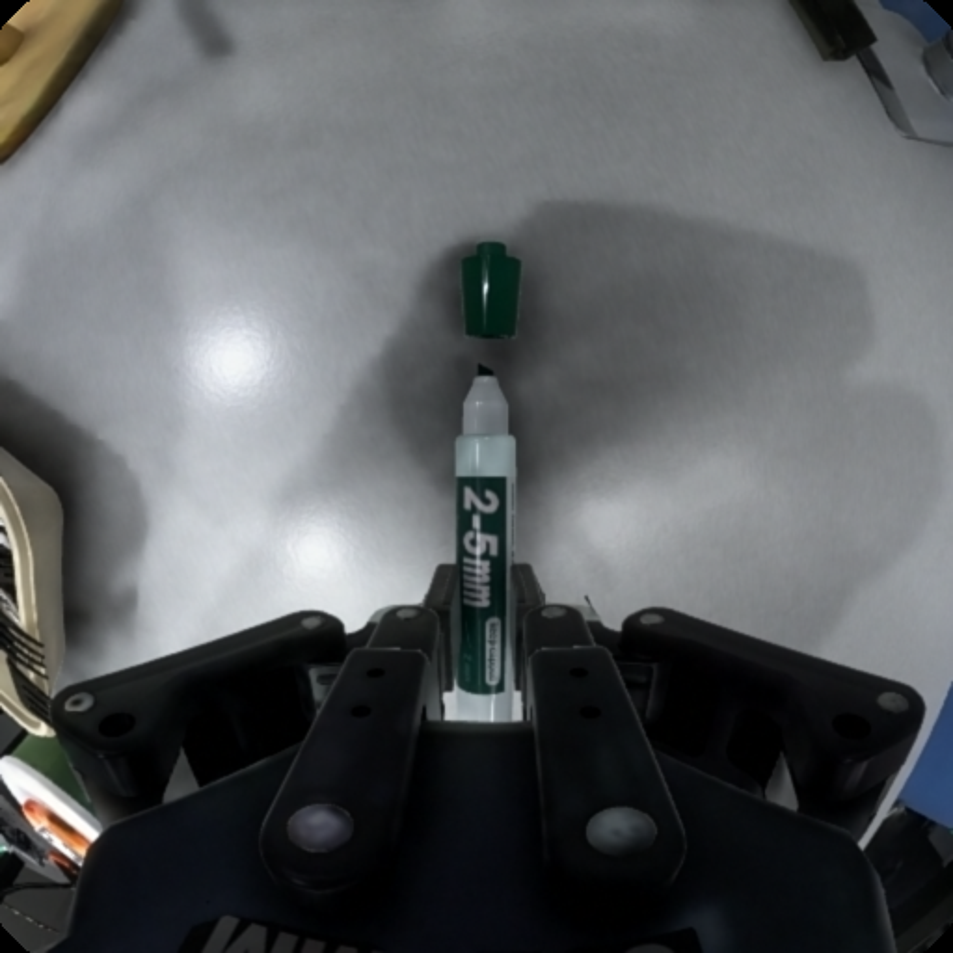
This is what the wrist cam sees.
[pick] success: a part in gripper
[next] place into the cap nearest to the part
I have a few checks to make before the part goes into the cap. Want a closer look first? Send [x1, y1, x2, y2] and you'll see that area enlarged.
[380, 300, 570, 490]
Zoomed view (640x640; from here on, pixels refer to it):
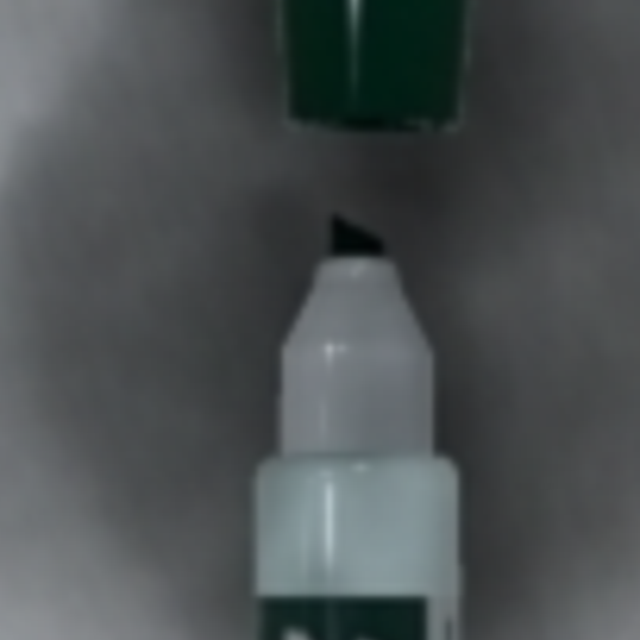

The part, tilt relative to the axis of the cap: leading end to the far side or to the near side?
far side

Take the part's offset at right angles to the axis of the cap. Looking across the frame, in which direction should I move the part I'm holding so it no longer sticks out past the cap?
To the right.

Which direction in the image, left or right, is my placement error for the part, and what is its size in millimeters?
Left, 2 mm
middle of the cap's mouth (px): (373, 125)
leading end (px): (346, 214)
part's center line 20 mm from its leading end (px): (347, 440)
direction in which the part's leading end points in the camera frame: [0.00, -1.00, -0.01]
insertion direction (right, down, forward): [0.01, -0.97, -0.25]
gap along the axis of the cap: 8 mm
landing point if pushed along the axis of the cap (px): (347, 125)
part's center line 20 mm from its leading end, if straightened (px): (345, 438)
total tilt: 14.3°
